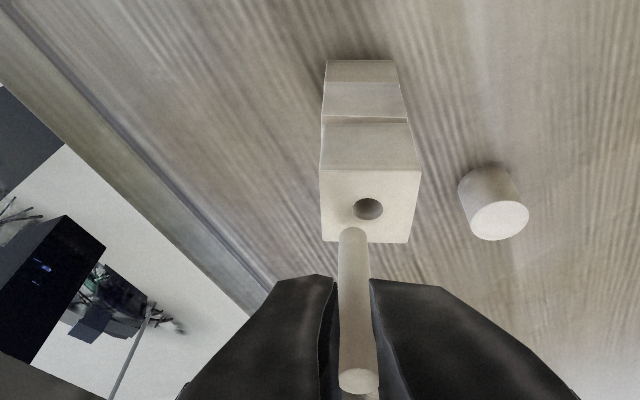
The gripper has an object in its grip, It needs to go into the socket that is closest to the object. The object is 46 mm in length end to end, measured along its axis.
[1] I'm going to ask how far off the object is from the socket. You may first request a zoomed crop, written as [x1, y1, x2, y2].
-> [290, 150, 470, 330]
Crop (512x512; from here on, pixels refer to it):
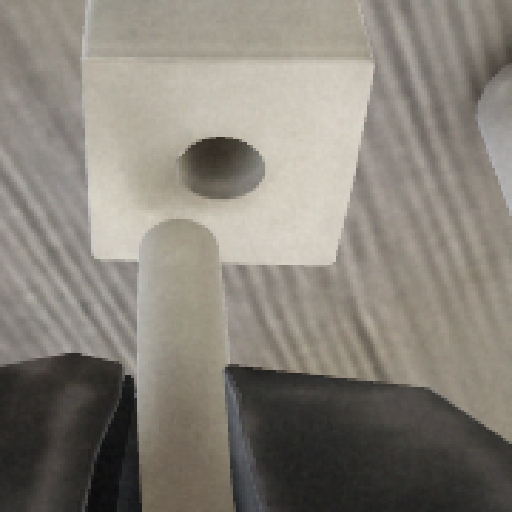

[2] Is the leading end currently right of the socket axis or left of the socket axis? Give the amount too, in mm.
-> Left, 5 mm

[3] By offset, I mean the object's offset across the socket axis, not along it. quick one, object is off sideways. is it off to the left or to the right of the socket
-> to the left

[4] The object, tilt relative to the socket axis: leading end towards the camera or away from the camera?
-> Away

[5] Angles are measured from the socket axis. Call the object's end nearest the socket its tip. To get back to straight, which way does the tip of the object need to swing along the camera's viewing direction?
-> Toward the camera

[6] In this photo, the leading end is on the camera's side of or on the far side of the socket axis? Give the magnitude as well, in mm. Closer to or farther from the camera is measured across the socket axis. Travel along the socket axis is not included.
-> Far side, 5 mm
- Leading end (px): [178, 249]
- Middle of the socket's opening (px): [221, 169]
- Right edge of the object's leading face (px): [219, 247]
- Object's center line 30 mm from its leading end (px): [187, 469]
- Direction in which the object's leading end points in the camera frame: [0.06, -0.51, 0.86]
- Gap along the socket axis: 7 mm
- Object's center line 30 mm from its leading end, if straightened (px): [183, 511]
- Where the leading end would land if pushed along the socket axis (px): [178, 205]
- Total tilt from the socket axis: 11 degrees
